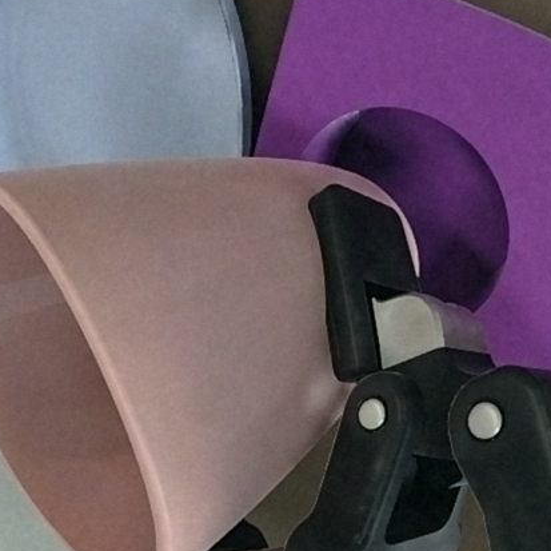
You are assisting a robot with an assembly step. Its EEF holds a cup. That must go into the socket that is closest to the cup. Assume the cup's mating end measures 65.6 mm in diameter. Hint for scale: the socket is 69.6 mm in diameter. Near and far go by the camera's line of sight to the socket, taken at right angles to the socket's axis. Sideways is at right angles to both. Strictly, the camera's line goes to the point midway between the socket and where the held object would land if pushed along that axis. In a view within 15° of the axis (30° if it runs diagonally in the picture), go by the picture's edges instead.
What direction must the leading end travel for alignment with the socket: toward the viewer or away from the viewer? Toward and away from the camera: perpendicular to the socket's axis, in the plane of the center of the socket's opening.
Toward

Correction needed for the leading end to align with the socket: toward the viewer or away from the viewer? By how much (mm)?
Toward, 17.9 mm

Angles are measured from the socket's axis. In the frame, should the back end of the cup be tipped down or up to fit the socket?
down

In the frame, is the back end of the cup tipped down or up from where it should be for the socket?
up

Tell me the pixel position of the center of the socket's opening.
x=390, y=227

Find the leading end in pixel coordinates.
x=338, y=257

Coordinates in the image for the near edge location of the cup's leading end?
x=400, y=206

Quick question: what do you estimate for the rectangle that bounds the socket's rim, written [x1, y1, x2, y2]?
[289, 107, 509, 333]

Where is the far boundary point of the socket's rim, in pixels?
x=318, y=286

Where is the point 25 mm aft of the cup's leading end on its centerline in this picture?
x=289, y=281

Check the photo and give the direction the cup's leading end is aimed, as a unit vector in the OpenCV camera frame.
[0.65, -0.19, 0.74]

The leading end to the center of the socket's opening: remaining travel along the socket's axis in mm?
4.3 mm

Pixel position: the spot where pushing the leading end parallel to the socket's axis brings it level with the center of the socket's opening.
x=345, y=252

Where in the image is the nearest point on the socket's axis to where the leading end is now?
x=384, y=232
